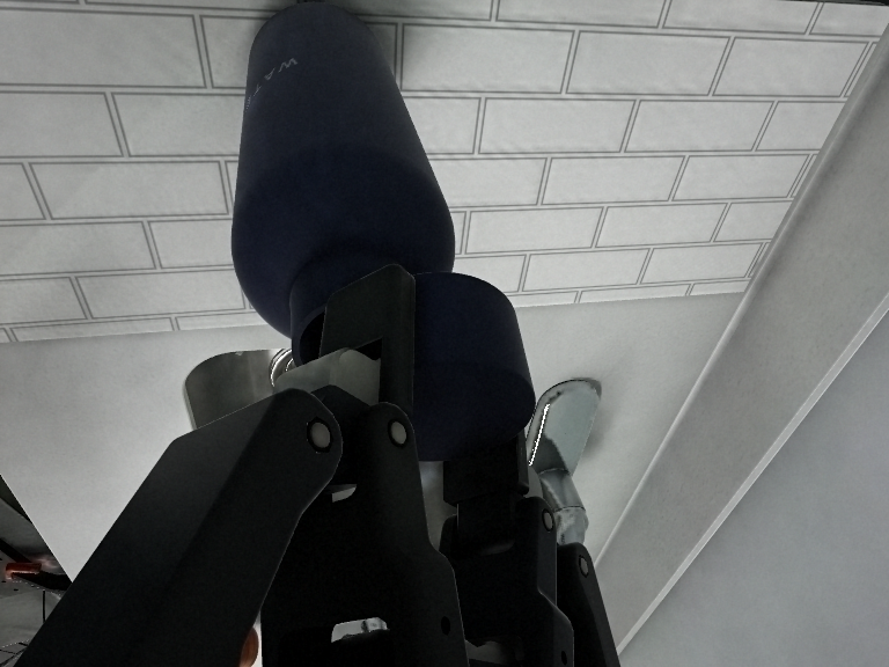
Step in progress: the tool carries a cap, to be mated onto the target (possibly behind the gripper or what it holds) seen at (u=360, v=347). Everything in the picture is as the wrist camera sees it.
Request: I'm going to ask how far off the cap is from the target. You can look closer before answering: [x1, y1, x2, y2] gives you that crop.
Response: [250, 170, 700, 620]
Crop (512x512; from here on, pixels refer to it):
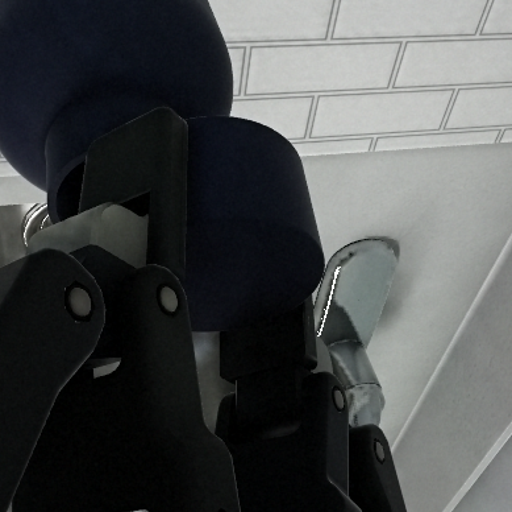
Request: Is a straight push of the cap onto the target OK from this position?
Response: No. Swing the cap's back end 7 deg right and 7 deg to the near side, pivoting on its leading end. Shift the cap 20 mm left and 8 mm to the far side. Then slide it straight on.
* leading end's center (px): (209, 182)
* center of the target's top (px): (125, 202)
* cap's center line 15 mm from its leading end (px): (215, 237)
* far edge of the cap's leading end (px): (217, 237)
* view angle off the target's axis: 43 deg
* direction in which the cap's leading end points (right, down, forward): [-0.10, -0.76, 0.64]
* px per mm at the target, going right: 4.2
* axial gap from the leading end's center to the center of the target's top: 8 mm
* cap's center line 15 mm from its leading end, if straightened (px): (222, 230)
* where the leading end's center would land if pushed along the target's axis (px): (202, 159)
